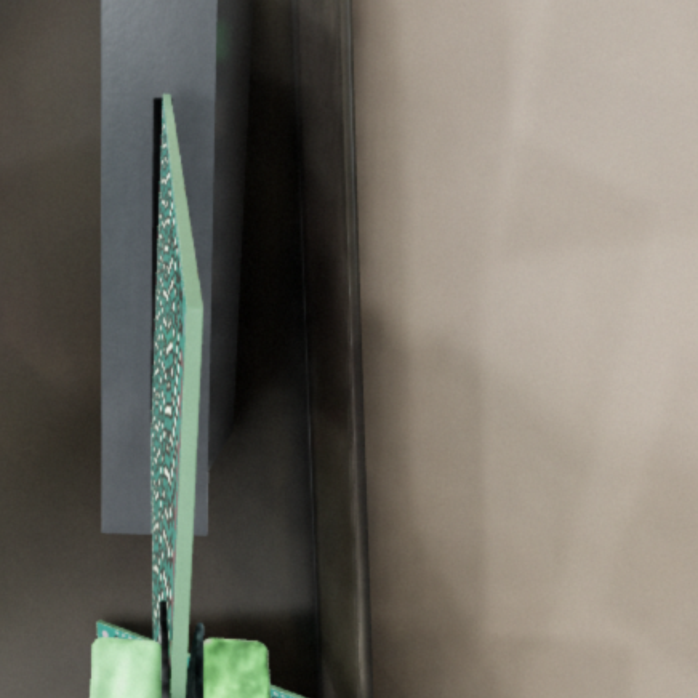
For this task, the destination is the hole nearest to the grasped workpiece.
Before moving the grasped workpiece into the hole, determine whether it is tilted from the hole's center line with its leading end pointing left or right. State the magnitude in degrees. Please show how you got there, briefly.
Leading end at (160, 276)
50 mm back along its center line: (164, 377)
If it were straight, that would be at (163, 372)
The difference has a component of 0.9 px right
At about 5.94 px/mm, that's 0.9 / 5.94 = 0.2 mm
Its back end leans asin(0.2 / 50) = 0° that way
Answer: 0°
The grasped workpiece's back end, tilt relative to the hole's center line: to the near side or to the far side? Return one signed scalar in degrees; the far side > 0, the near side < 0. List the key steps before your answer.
If it were straight, the grasped workpiece would be seen about 19° from end-on
It's seen about 20° from end-on
Its back end leans 20 - 19 = 1° to the far side, so its leading end points to the near side
Answer: +1
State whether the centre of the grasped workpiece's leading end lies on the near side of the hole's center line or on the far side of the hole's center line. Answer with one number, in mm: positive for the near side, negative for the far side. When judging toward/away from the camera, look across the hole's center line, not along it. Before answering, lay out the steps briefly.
Leading end at (160, 276), hole at (161, 277)
Gap along the axis ≈ 11.7 mm
Pushed straight in, it lands at (159, 259)
Its miss has a component of 18.0 px to the near side
Scale that way ≈ 4.2 px/mm
Offset = 18.0 / 4.2 = 4.3 mm
Answer: +4.3
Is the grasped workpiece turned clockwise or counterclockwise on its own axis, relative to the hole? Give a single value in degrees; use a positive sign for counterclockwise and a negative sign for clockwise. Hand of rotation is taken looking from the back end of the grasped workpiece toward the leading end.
-1
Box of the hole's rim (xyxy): [150, 98, 173, 445]
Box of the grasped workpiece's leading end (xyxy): [150, 94, 170, 445]
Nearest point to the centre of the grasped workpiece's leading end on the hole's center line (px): (162, 295)
